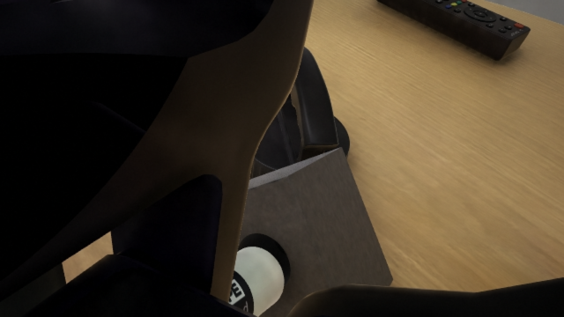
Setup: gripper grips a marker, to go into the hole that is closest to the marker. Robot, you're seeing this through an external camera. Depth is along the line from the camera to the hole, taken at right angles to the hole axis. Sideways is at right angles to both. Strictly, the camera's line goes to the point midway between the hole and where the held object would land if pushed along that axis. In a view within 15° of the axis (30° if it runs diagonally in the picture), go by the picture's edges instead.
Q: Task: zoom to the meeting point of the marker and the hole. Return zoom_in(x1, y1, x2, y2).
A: zoom_in(200, 187, 330, 317)
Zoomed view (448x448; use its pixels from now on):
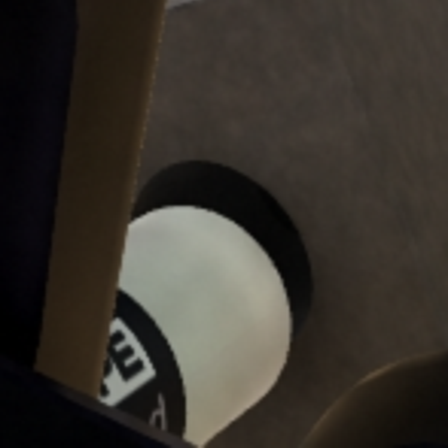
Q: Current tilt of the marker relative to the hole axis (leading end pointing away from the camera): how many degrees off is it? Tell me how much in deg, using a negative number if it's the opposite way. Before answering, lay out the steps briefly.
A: Leading end at (196, 308)
10 mm back along its center line: (136, 350)
If it were straight, that would be at (128, 367)
The difference has a component of 14.8 px toward the camera
At about 8.86 px/mm, that's 14.8 / 8.86 = 1.7 mm
Its back end leans asin(1.7 / 10) = 10° that way, so its leading end points away from the camera
So: +10
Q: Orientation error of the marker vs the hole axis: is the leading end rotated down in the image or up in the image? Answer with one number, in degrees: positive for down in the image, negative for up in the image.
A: +3
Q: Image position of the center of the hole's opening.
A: (218, 261)
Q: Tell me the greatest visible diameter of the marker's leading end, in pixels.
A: 217
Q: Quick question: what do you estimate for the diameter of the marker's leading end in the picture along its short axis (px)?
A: 177
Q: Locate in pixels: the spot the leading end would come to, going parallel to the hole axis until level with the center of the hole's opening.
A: (238, 273)
